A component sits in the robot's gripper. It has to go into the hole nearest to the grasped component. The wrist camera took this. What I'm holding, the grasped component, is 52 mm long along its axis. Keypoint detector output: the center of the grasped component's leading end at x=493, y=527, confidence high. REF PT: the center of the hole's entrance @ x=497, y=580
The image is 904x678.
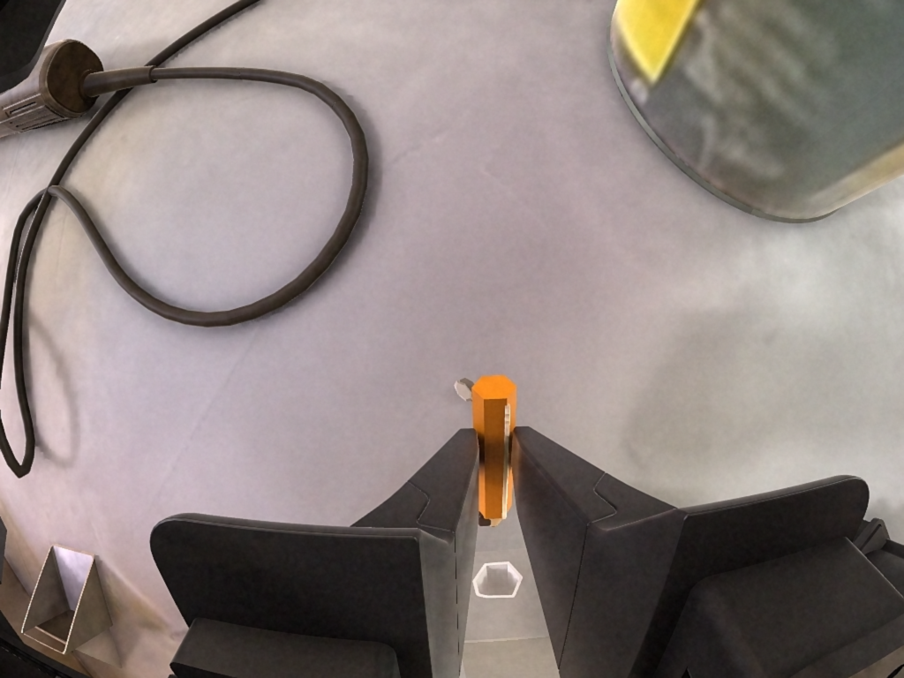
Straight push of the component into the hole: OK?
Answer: Not yet. Tilt the component's back end 3° left and 7° away from the camera, pivoting on its leading end. Shift the component 9 mm toward the camera. Then guide it straight in.
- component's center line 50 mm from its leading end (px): x=494, y=394
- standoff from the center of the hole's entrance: 16 mm
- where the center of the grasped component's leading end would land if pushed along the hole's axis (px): x=495, y=559
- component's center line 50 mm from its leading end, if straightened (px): x=481, y=380
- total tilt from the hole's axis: 8°
